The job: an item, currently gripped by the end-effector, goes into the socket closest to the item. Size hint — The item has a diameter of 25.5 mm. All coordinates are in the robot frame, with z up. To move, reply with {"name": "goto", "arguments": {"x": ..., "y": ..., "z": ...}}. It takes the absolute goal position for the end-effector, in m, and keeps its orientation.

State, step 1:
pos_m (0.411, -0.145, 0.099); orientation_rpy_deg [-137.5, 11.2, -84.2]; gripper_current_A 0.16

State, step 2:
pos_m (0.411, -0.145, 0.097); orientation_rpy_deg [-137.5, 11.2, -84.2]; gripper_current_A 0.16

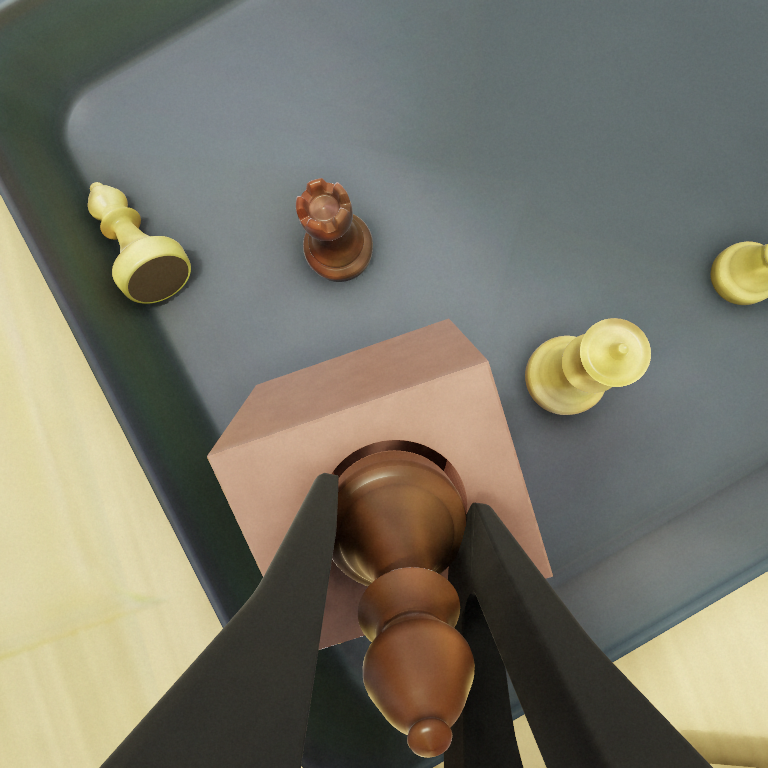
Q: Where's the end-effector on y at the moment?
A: -0.145
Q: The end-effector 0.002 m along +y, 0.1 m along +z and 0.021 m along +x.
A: {"name": "goto", "arguments": {"x": 0.432, "y": -0.143, "z": 0.197}}
